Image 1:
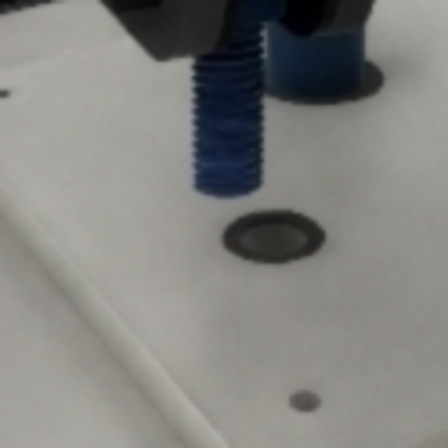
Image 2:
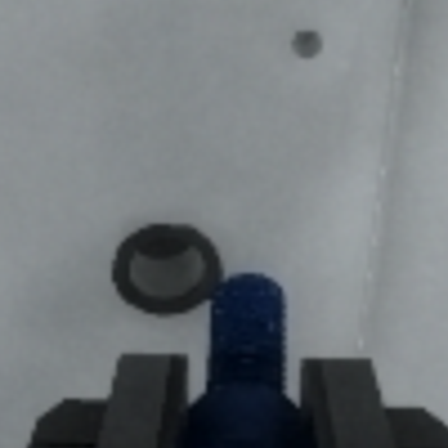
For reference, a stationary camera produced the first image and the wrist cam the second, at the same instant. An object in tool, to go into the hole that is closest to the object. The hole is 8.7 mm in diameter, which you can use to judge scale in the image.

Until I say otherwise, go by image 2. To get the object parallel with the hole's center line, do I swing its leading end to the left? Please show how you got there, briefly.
Leading end at [248, 298]
20 mm back along its center line: [243, 424]
If it were straight, that would be at [268, 405]
The difference has a component of 28.1 px to the left
At about 9.95 px/mm, that's 28.1 / 9.95 = 2.8 mm
Its back end leans asin(2.8 / 20) = 8° that way, so its leading end points to the right
Final answer: Yes
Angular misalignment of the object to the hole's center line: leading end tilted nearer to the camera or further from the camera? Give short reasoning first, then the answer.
Leading end at [248, 298]
20 mm back along its center line: [243, 424]
If it were straight, that would be at [268, 405]
The difference has a component of 17.6 px further from the camera
At about 7.98 px/mm, that's 17.6 / 7.98 = 2.2 mm
Its back end leans asin(2.2 / 20) = 6° that way, so its leading end points nearer to the camera
Final answer: Nearer
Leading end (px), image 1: [228, 186]
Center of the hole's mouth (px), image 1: [273, 235]
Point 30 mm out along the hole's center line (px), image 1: [269, 13]
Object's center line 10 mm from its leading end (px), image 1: [228, 104]
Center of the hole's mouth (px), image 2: [167, 270]
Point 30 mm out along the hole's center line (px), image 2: [184, 424]
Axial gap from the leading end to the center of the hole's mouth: 11.3 mm
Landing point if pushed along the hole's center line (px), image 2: [238, 246]
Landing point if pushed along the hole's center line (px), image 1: [230, 267]
